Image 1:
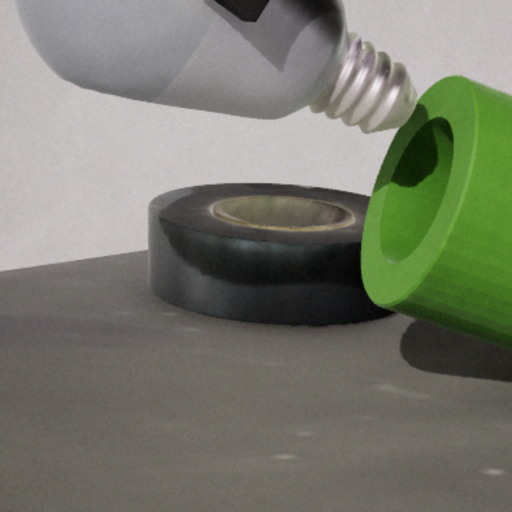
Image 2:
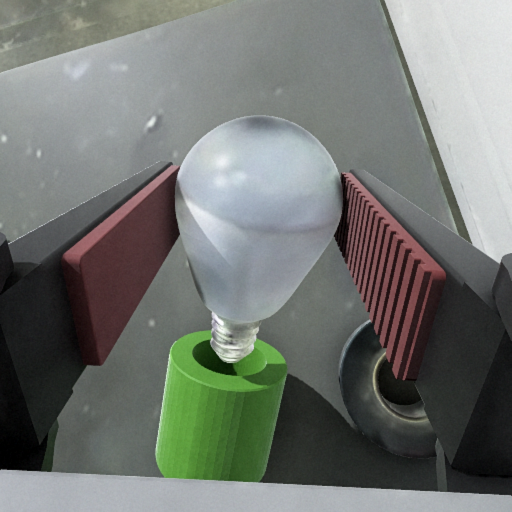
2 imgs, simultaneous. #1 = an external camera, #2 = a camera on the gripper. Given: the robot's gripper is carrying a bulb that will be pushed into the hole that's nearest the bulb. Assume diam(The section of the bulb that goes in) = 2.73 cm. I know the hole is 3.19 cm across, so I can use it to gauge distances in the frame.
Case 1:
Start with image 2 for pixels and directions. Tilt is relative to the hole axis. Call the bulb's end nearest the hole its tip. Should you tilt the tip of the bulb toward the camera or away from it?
toward

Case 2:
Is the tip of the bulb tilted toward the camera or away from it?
away

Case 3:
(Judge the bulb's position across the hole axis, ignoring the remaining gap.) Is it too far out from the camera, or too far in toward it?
Too far in toward the camera, 14.5 mm.

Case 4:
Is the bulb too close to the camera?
Yes.
